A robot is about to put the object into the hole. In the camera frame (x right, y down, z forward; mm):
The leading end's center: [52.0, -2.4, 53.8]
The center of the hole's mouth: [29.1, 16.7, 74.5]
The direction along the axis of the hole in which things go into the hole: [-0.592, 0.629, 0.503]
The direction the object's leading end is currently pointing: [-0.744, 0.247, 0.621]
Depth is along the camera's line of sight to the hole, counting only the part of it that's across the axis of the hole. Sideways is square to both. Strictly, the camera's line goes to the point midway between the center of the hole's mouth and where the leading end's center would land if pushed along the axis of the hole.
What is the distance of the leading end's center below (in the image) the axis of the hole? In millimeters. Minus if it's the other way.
4.6

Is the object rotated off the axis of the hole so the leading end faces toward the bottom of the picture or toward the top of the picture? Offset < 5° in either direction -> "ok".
Up

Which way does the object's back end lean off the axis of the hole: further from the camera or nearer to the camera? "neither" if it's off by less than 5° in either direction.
neither

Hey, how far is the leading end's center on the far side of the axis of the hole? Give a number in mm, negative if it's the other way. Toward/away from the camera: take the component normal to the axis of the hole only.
-1.0
